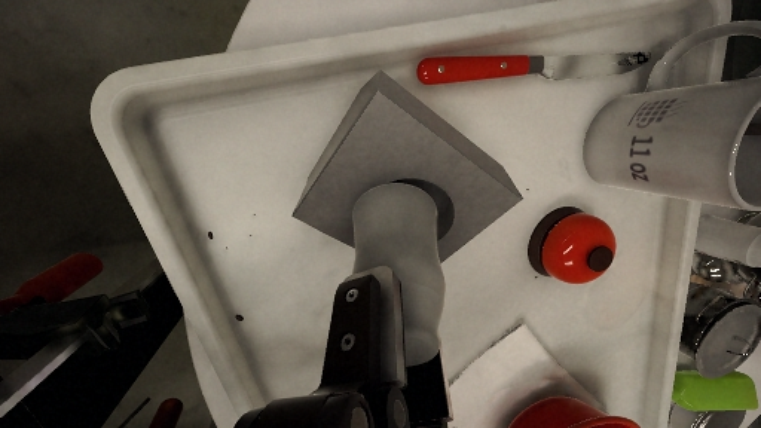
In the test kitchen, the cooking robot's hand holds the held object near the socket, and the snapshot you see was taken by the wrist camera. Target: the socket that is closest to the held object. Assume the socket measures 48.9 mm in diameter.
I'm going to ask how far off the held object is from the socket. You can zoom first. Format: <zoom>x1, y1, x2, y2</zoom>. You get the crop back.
<zoom>290, 120, 500, 330</zoom>
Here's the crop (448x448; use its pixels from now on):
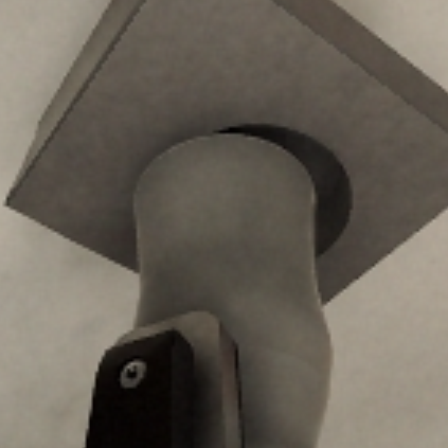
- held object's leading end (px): (224, 207)
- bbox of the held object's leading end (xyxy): [134, 133, 315, 268]
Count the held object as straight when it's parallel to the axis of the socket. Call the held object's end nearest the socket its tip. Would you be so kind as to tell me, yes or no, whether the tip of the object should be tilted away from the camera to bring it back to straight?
Yes
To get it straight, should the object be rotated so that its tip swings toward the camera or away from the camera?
Away from the camera
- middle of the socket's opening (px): (253, 208)
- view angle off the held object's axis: 42°
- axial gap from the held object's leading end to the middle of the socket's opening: 2.3 mm
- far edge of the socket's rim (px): (254, 277)
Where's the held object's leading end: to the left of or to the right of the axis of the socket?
left
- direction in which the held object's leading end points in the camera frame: [0.01, -0.66, 0.75]
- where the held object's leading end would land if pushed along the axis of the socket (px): (224, 202)
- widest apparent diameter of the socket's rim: 195 px
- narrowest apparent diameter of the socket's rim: 152 px
